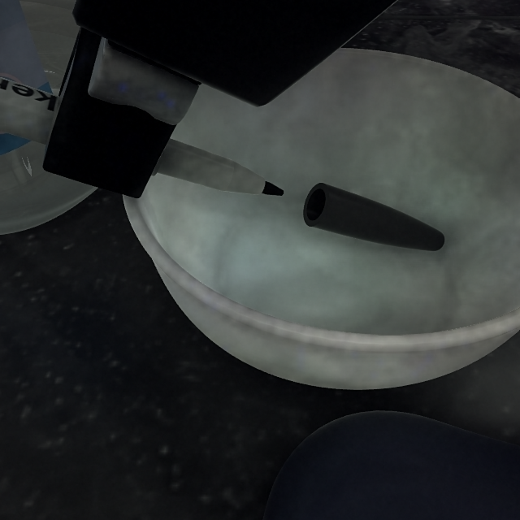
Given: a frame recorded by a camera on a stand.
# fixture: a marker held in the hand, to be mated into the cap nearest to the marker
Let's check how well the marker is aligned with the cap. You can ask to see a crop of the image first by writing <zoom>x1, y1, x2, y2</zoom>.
<zoom>170, 70, 370, 270</zoom>
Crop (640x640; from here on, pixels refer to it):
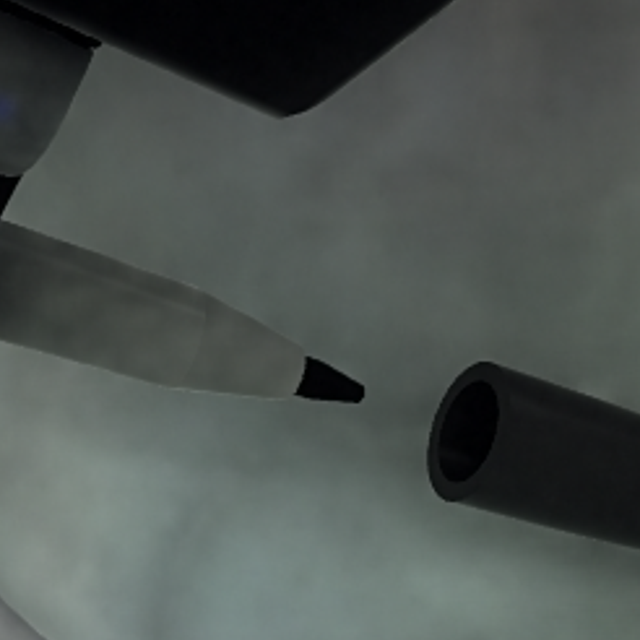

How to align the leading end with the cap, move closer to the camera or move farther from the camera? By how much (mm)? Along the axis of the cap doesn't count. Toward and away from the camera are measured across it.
2 mm farther

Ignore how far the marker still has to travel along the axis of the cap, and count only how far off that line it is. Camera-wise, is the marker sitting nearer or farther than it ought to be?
nearer

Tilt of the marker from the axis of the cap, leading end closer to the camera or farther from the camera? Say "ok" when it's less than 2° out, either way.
ok

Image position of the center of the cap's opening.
(467, 431)

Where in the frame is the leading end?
(365, 395)

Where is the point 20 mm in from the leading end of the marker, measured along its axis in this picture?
(148, 327)

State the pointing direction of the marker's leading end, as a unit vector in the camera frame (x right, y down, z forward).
[0.88, 0.21, 0.43]

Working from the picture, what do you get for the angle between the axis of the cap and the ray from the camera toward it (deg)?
59

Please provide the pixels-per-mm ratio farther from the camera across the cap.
5.8

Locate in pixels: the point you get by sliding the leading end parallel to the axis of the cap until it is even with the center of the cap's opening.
(481, 431)

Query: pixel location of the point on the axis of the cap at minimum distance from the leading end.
(352, 396)
